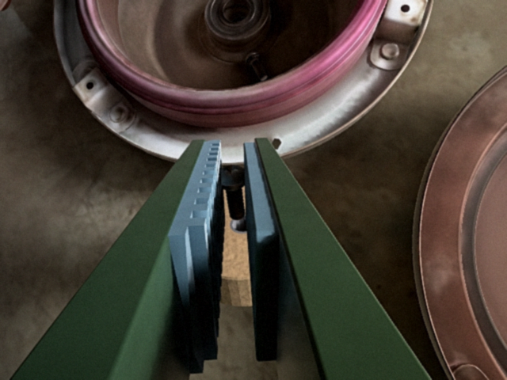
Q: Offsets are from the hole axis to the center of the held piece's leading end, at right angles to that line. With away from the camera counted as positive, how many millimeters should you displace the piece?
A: 8.1 mm
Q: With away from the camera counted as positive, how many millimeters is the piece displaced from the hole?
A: -8.1 mm
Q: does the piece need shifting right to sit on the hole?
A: yes
